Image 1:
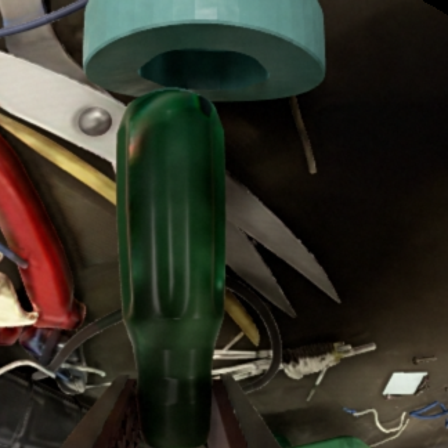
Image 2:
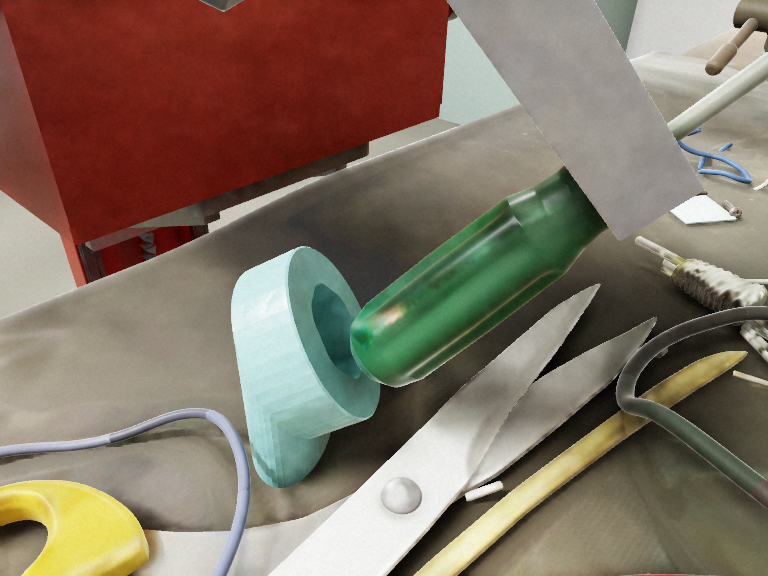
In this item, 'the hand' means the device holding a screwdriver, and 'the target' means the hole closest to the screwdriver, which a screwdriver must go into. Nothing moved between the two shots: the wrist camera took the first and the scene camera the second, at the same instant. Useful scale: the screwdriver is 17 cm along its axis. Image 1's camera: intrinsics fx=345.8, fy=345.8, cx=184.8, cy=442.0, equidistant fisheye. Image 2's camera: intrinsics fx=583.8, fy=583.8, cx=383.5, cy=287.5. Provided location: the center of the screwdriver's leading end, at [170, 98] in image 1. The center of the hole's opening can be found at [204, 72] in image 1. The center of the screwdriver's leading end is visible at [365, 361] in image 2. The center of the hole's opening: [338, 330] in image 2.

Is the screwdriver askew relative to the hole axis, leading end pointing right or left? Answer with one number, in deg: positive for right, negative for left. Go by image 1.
-1

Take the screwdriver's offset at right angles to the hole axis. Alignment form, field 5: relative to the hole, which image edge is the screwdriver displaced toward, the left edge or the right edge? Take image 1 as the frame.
Left edge

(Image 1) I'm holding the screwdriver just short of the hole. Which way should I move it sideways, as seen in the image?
Right.

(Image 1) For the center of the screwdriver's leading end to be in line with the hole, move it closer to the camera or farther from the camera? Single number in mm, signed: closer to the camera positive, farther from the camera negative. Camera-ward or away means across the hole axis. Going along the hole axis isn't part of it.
8.9

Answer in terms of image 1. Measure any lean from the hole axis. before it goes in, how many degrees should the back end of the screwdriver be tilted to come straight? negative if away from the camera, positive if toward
-17°
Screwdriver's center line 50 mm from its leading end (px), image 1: [172, 264]
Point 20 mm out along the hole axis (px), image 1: [203, 139]
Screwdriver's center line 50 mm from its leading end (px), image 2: [496, 264]
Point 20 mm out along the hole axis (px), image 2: [395, 307]
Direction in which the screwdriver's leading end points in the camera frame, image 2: [-0.72, 0.58, 0.39]
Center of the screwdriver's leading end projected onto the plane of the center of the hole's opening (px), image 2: [350, 367]
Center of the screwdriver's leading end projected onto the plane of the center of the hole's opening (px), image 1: [170, 82]
